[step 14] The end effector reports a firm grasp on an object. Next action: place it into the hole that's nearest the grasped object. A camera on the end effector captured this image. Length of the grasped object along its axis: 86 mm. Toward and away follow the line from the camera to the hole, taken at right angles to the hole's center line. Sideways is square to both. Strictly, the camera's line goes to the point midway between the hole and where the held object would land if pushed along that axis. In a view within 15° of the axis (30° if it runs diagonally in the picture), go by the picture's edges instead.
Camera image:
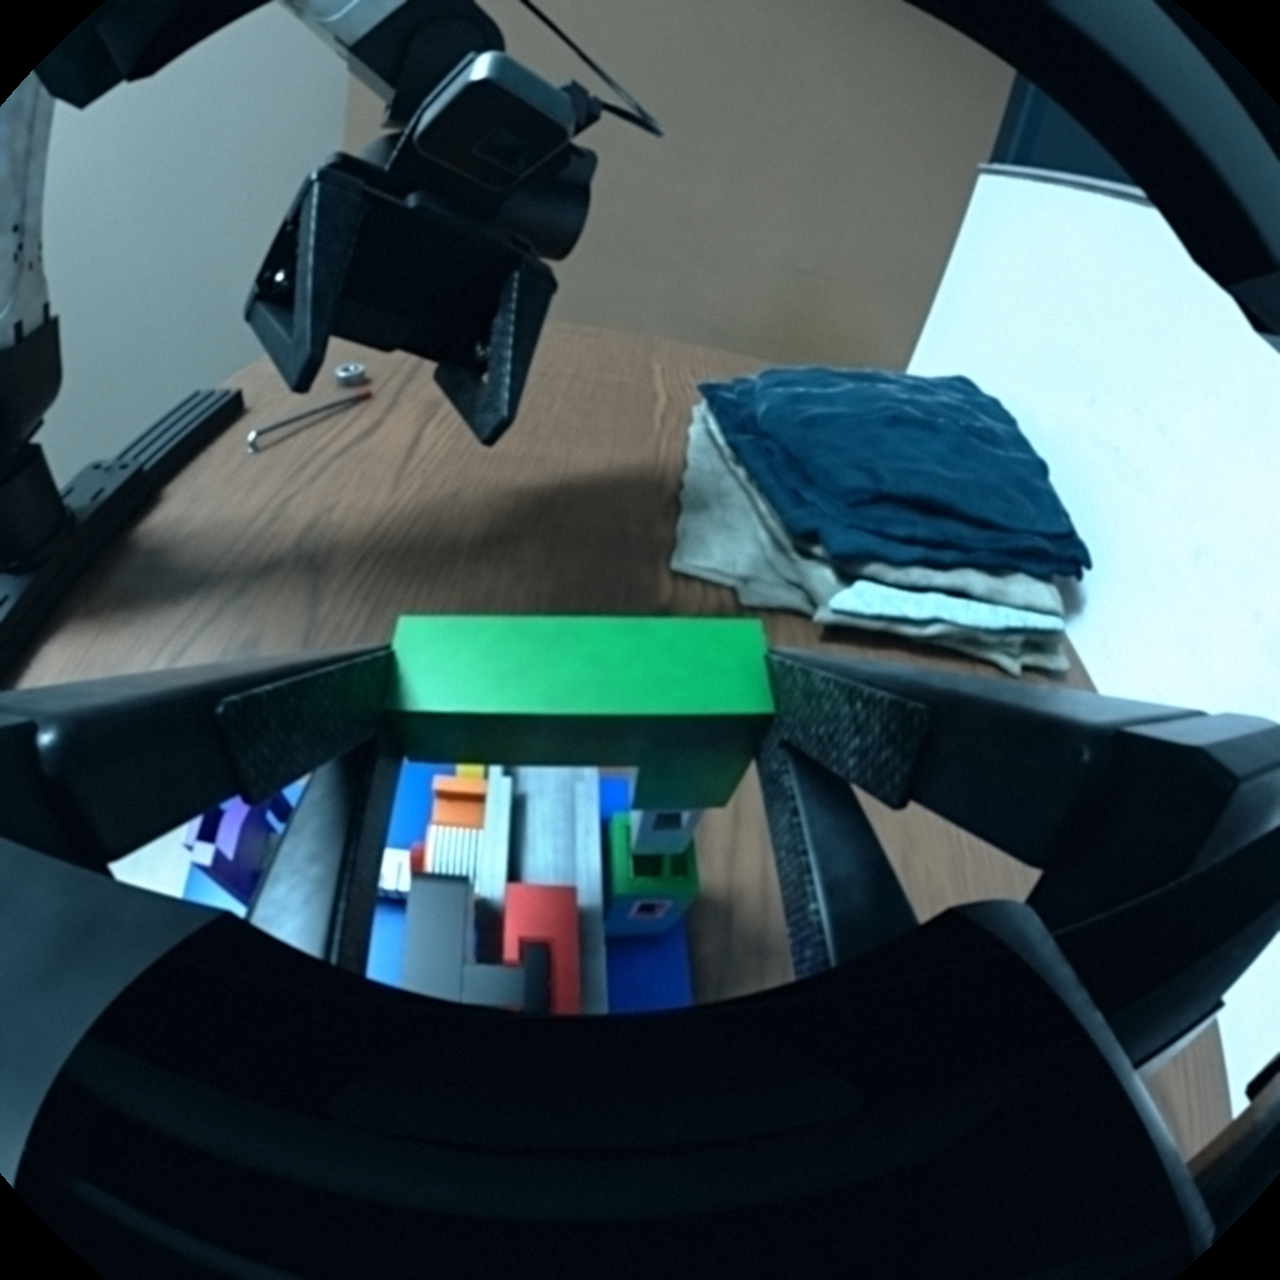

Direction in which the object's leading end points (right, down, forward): [-0.08, 0.60, 0.79]
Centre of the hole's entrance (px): [656, 852]
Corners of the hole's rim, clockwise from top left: [627, 826], [681, 827], [686, 877], [630, 878]
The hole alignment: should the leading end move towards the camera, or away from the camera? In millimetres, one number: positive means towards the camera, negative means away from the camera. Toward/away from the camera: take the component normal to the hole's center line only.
1.5
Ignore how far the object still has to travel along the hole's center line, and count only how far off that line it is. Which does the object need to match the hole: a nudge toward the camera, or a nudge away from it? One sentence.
It needs a nudge toward the camera.
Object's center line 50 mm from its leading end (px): [678, 762]
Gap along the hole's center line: 5.6 mm
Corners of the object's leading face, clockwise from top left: [633, 817], [673, 816], [676, 854], [634, 856]
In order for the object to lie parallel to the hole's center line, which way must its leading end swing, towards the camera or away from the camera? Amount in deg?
Towards, 8.5°
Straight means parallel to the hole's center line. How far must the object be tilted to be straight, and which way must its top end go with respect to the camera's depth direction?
8.5 degrees, top end away from the camera
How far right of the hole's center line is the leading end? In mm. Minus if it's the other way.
-2.7
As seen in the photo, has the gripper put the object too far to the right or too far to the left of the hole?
It has put it too far to the left.
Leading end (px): [654, 836]
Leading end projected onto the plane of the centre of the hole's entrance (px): [650, 843]
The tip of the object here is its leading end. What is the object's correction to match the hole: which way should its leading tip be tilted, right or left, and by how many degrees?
Left, 2.5 degrees
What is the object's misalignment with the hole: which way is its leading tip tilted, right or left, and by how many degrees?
Right, 2.5 degrees
